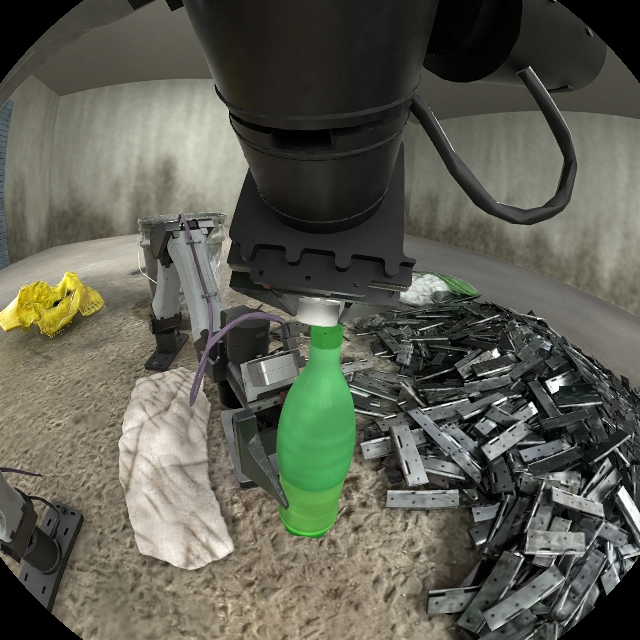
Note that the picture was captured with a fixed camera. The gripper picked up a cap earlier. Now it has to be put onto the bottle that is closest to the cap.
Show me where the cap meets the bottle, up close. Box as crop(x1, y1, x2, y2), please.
crop(270, 260, 370, 360)
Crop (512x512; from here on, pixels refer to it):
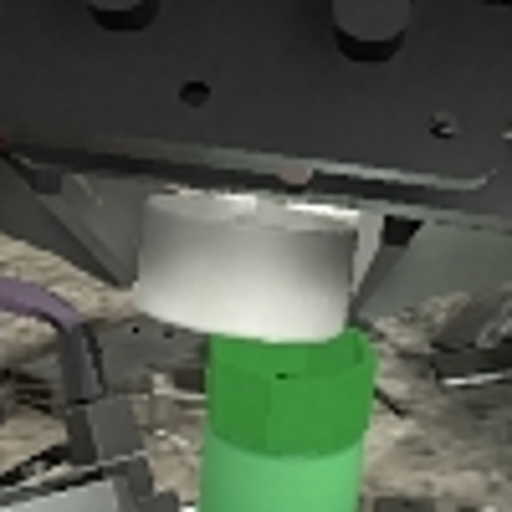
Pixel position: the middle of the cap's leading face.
(236, 317)
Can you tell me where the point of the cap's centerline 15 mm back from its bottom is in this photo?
(251, 211)
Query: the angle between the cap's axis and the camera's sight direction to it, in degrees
80°
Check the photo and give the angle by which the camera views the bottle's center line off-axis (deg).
66°
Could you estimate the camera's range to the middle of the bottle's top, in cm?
20.1 cm
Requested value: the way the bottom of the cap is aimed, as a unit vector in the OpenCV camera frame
[-0.14, 0.98, 0.17]
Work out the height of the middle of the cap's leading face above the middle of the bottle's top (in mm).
5.1 mm
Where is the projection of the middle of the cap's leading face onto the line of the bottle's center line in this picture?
(296, 312)
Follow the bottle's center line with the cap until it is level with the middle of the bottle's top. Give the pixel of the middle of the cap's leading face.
(234, 351)
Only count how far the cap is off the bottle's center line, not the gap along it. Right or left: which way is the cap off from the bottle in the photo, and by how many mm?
Left, 8.3 mm
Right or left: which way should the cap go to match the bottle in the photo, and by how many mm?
Right, 8.3 mm
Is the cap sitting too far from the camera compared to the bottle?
No
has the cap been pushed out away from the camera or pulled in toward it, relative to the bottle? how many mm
pulled in toward the camera, 3.7 mm
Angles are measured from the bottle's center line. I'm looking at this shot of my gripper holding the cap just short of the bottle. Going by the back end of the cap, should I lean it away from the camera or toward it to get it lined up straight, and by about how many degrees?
Toward the camera, 13°
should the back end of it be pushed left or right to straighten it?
left
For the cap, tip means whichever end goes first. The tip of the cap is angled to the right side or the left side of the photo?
It is angled to the left side.
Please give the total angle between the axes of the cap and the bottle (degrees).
14°
